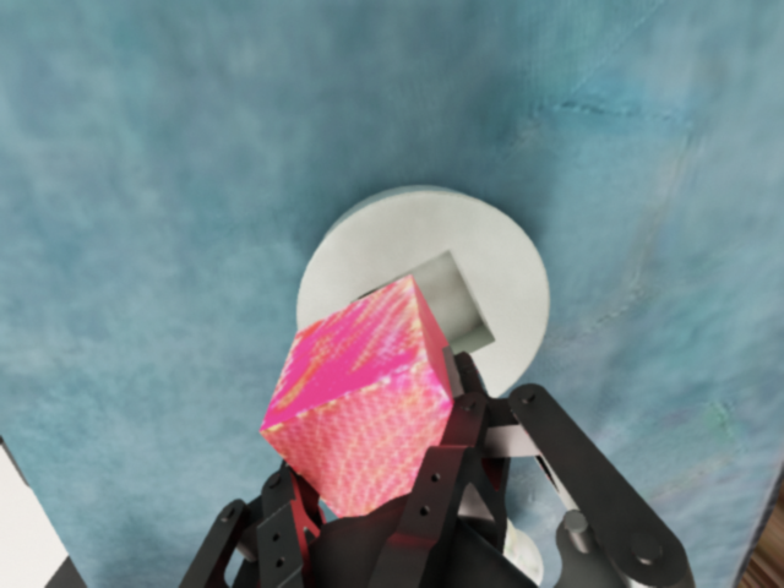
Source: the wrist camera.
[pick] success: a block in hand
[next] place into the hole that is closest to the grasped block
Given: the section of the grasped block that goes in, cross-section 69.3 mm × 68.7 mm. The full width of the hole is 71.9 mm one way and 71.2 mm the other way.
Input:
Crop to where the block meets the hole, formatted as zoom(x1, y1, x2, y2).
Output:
zoom(110, 110, 500, 500)
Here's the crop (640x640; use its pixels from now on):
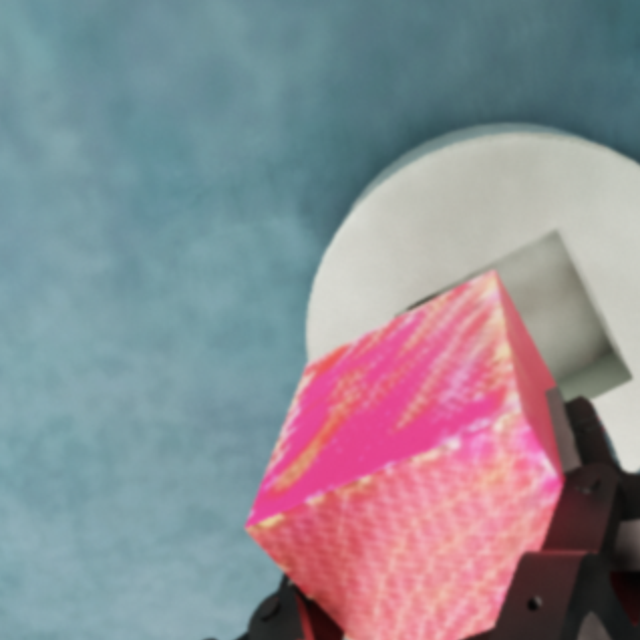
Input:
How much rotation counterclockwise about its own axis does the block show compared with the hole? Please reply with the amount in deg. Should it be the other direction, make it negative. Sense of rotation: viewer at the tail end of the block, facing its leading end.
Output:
0
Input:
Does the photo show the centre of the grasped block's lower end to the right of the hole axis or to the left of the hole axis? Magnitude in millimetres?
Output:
27.4 mm left
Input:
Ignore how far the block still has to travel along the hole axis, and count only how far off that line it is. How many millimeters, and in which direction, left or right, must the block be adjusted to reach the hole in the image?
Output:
27.4 mm, right
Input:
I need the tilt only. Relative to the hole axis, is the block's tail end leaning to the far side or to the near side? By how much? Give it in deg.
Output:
4 degrees to the far side
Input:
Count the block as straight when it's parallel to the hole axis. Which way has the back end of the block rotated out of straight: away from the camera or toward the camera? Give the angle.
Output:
Away from the camera, 4°
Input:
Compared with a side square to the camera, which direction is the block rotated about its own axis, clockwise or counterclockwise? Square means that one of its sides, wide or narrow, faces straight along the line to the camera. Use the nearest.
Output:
Counterclockwise
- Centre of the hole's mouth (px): [517, 347]
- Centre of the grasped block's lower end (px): [449, 397]
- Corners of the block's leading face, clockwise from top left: [303, 362], [494, 267], [583, 429], [411, 503]
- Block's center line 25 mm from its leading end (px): [450, 446]
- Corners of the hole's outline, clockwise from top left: [390, 314], [561, 225], [635, 378], [478, 454]
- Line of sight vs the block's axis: 35 degrees
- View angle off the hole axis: 27 degrees
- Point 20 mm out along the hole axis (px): [525, 371]
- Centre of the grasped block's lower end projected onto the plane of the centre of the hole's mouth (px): [446, 352]
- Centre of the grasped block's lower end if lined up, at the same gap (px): [531, 391]
